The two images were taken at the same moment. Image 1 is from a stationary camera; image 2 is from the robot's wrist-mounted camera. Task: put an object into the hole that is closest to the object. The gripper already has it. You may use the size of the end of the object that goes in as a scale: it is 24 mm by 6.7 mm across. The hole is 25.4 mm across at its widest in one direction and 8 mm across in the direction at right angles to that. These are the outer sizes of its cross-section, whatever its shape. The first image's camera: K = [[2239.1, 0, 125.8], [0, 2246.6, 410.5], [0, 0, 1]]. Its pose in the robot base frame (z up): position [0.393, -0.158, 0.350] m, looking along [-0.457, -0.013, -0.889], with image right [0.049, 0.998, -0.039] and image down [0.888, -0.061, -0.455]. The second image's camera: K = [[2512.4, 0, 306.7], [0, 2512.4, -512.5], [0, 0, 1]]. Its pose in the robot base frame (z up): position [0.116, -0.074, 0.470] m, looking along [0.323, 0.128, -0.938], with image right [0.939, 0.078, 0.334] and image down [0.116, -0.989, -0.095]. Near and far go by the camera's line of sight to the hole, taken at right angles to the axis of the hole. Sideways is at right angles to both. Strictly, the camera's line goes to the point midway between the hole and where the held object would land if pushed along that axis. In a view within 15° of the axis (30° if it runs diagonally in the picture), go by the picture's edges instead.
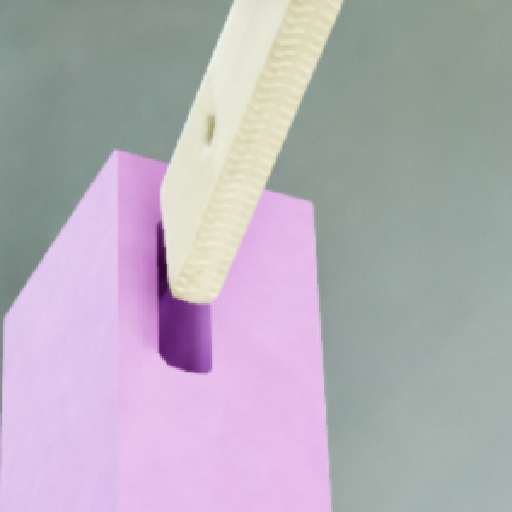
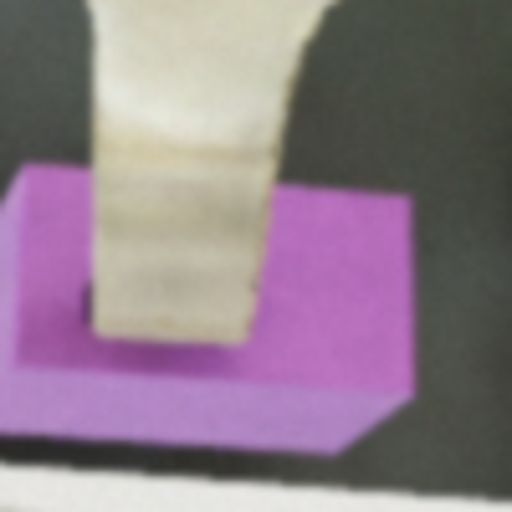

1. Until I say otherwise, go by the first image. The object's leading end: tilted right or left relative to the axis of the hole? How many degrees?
Right, 10.0°
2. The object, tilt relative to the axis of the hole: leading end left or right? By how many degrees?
Right, 10.0°
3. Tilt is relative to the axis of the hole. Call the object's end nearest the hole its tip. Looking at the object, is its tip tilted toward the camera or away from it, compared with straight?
toward
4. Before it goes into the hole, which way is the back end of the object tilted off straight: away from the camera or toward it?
The back end is tilted 7.3° away from the camera.
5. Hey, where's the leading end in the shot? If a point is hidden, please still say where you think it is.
[183, 251]
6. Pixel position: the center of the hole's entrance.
[184, 294]
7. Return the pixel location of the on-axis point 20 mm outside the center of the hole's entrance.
[246, 213]
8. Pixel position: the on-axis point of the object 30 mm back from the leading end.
[259, 81]
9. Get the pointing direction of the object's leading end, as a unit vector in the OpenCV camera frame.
[-0.30, 0.67, 0.68]
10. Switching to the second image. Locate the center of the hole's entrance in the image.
[162, 309]
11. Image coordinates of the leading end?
[171, 321]
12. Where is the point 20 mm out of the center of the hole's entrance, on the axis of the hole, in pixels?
[191, 275]
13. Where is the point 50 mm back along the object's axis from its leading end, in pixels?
[181, 259]
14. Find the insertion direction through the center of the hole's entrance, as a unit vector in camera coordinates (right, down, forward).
[-0.27, 0.52, 0.81]
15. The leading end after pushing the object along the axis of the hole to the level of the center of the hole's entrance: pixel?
[158, 334]
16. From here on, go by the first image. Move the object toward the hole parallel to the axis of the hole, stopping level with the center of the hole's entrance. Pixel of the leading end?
[157, 286]
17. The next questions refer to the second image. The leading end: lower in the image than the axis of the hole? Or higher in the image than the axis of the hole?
Lower
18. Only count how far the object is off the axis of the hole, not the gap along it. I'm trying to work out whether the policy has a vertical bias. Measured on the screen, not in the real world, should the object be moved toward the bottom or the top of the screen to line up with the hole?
Top
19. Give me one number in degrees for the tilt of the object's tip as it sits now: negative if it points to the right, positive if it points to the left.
-11.2°
